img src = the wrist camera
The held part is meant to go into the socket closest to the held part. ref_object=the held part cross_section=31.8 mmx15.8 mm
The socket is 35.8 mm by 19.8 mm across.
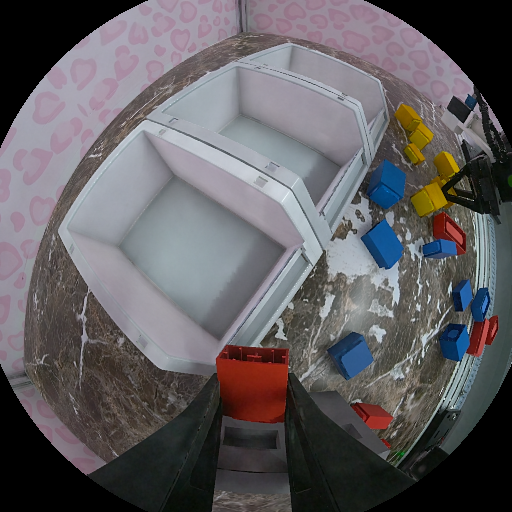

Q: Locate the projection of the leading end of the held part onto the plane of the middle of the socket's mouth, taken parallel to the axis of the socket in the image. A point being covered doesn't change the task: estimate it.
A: (251, 443)
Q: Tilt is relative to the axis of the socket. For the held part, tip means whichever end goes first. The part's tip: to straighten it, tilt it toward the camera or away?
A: Toward, by 11°.
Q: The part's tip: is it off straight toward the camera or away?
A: Away, by 11°.
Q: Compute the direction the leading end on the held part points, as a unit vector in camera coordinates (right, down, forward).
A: [0.01, 1.00, 0.00]
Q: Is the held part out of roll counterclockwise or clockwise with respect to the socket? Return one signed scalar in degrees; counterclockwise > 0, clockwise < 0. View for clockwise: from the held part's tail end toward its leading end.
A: -10
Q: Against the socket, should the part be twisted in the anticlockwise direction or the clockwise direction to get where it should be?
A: anticlockwise
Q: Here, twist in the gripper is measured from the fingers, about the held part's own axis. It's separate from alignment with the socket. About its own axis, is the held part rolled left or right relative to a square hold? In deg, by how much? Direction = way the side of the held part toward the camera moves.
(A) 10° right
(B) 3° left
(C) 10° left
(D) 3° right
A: C
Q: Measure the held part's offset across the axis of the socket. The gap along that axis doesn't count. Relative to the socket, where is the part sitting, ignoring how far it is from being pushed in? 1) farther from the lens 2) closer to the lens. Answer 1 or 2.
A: 2
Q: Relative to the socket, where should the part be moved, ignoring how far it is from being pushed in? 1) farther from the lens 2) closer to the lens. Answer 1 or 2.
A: 1
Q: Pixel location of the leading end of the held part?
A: (255, 415)
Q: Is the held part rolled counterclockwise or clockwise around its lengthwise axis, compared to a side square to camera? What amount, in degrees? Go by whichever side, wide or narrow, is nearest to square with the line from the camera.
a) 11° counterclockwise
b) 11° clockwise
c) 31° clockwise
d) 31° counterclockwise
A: b
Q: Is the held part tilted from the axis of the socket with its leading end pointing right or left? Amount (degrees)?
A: Right, 5°
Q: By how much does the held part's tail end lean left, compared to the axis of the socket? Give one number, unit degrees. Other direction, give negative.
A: 5
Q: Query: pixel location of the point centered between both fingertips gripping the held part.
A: (253, 383)
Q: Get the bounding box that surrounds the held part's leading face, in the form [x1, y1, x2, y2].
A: [231, 407, 279, 424]
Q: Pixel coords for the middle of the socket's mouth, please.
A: (251, 438)
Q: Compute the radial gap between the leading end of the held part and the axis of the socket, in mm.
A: 5.7 mm
